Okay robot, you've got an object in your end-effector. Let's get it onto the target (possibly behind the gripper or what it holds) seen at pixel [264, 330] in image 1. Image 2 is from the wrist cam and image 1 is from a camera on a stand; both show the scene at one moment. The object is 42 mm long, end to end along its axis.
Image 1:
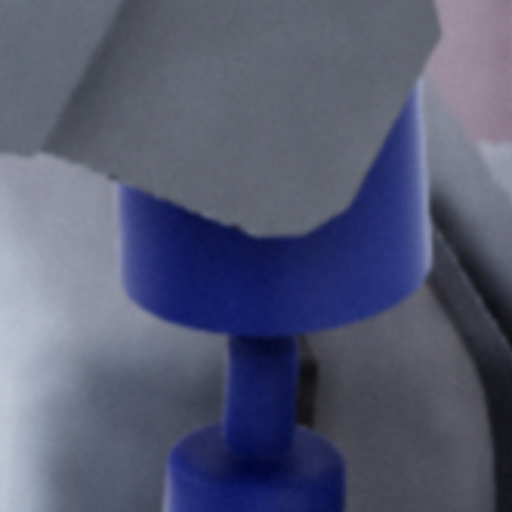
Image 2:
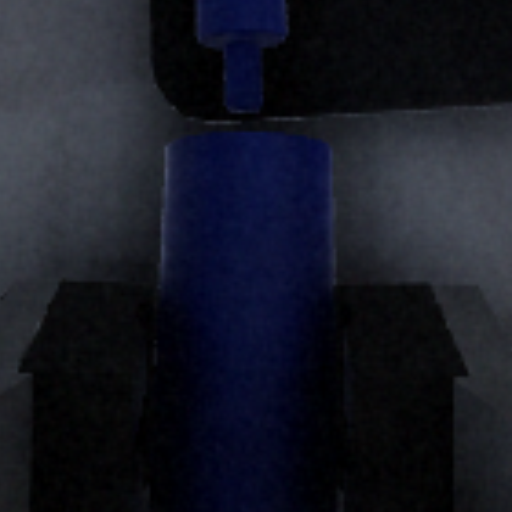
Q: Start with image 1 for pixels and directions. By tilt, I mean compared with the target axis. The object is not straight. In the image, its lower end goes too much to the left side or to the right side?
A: right
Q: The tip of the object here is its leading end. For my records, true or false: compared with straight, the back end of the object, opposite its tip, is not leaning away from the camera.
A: True
